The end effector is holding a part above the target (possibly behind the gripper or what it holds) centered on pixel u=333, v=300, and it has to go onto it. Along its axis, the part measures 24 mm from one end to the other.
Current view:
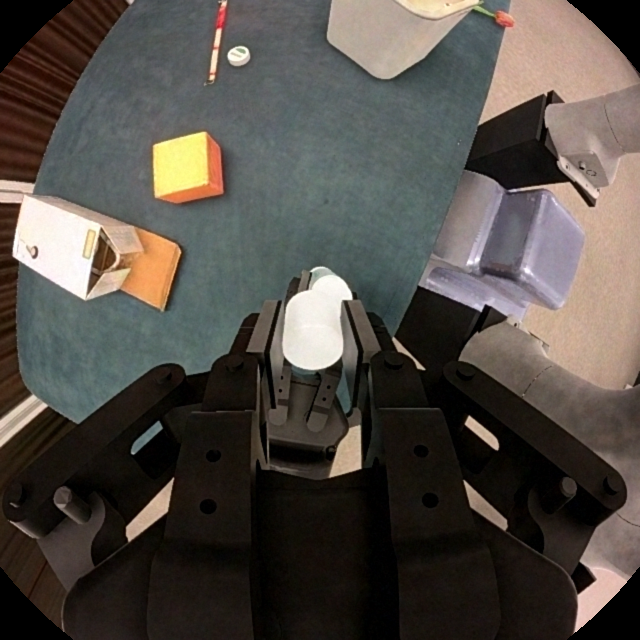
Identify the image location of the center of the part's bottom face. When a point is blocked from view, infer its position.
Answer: [312, 312]
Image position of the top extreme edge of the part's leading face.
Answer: [312, 289]
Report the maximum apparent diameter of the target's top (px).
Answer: 38
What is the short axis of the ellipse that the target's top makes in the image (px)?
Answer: 36
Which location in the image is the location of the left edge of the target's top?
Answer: [314, 300]
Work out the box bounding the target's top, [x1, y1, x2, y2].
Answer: [315, 281, 352, 318]
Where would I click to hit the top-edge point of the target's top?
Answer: [334, 281]
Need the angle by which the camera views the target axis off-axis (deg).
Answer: 14
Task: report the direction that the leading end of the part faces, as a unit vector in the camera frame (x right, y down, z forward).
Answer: [-0.03, -0.60, 0.80]
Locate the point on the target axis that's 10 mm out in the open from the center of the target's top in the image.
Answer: [336, 304]
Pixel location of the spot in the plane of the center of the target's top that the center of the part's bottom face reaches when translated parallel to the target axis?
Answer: [309, 300]
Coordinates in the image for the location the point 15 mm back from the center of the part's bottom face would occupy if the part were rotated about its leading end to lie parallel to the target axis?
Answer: [314, 322]
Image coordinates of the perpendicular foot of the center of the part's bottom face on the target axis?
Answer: [341, 311]
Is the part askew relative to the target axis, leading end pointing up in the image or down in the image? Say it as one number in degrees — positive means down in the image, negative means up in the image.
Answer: -21
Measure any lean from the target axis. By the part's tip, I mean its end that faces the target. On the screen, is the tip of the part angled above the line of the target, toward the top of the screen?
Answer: Yes
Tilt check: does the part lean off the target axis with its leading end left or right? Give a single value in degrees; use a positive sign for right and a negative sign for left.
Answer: +3
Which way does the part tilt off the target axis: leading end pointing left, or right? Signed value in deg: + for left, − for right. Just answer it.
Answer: -3
